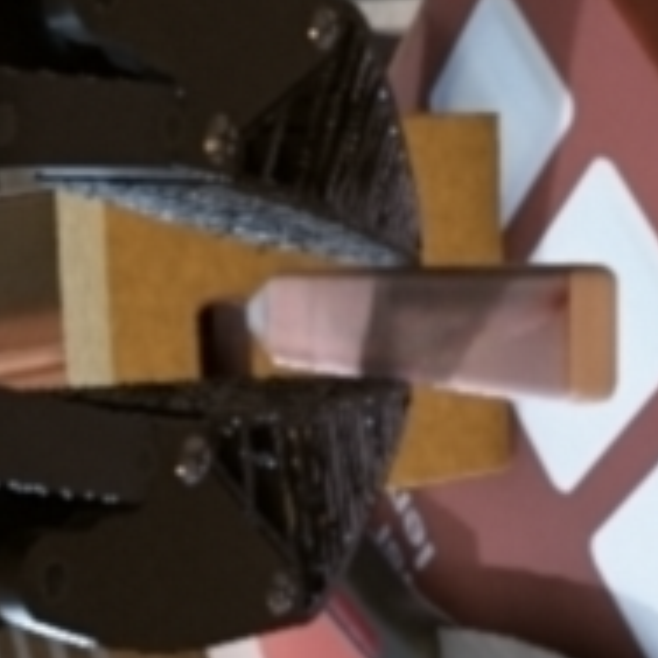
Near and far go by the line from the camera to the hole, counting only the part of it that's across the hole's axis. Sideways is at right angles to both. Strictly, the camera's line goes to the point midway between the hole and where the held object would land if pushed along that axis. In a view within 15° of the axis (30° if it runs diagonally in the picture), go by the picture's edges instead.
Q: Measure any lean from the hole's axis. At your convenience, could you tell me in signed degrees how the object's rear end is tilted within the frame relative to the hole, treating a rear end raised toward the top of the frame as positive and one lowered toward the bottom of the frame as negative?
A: +4°

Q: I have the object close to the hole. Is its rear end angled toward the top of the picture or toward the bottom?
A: Top

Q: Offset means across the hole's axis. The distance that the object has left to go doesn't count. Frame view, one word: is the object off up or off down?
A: up

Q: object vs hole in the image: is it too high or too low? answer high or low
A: high

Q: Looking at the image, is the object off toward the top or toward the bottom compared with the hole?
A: It's off toward the top of the image.

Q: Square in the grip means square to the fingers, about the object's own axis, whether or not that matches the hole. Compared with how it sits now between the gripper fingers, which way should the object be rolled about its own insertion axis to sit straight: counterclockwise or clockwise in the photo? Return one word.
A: clockwise

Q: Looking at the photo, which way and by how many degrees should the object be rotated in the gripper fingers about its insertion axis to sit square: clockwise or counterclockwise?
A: clockwise, 4°

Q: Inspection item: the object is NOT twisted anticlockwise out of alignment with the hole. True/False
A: True

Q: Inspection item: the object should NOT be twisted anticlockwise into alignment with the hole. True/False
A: False

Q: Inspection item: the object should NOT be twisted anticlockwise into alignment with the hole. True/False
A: False

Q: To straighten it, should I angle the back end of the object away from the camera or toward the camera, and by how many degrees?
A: Away from the camera, 2 degrees

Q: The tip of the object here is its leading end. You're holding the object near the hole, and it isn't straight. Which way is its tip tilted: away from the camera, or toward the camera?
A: away
